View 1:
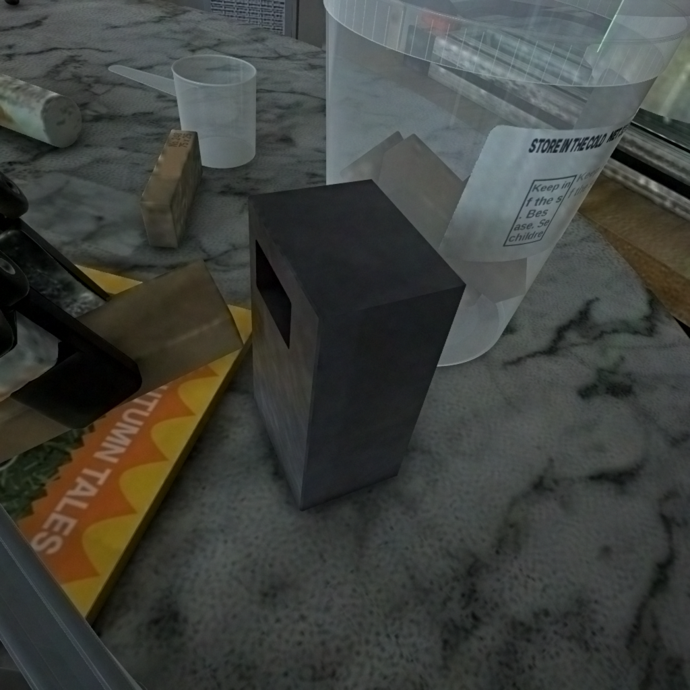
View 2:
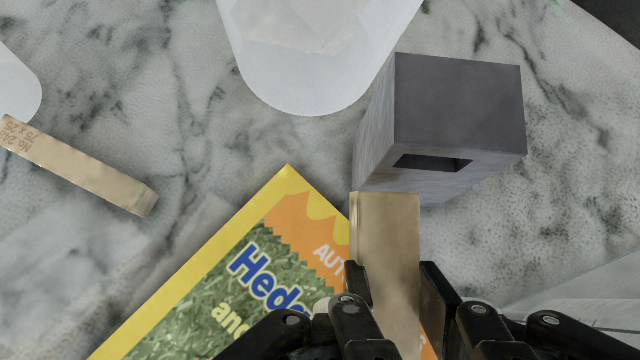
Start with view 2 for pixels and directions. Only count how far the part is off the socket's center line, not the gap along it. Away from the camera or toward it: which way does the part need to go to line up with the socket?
toward
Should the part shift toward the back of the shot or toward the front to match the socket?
Toward the front
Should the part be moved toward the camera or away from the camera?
toward the camera
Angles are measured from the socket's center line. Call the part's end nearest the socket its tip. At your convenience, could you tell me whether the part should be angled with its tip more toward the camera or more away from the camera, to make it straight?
Away
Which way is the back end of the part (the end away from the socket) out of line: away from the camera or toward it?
Away from the camera
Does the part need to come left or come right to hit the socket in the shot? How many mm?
Right, 18.8 mm
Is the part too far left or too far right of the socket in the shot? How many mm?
Left, 18.8 mm
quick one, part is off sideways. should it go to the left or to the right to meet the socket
to the right
